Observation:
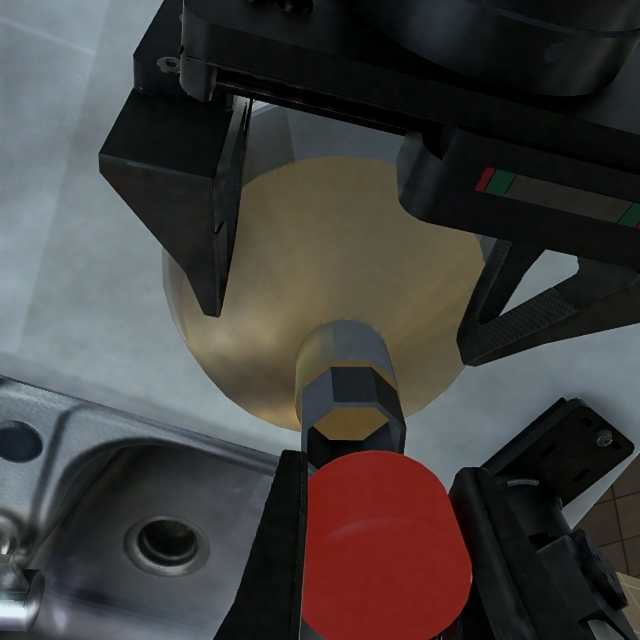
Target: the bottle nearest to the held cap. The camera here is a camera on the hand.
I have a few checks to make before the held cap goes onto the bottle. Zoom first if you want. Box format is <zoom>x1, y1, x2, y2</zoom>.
<zoom>220, 310, 540, 630</zoom>
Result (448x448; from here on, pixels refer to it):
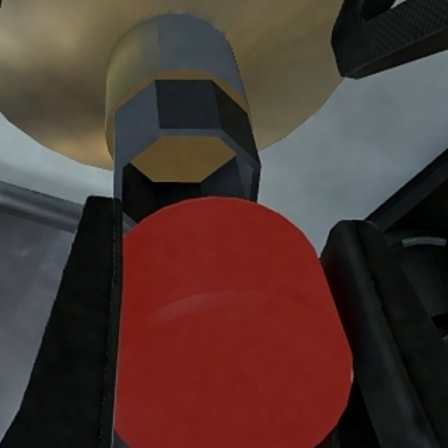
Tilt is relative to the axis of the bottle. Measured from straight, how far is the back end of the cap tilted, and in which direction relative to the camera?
4.2°, toward the camera
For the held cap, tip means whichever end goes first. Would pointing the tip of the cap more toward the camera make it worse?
No
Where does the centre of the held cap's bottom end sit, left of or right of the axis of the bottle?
right
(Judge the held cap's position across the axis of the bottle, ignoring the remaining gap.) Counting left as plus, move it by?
1.8 mm
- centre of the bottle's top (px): (186, 190)
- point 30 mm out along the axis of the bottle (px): (205, 330)
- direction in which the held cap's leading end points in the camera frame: [-0.02, -0.37, 0.93]
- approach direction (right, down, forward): [-0.03, -0.44, 0.90]
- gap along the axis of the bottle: 21.4 mm
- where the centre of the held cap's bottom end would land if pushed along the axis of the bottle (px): (197, 189)
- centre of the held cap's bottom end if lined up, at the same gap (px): (199, 283)
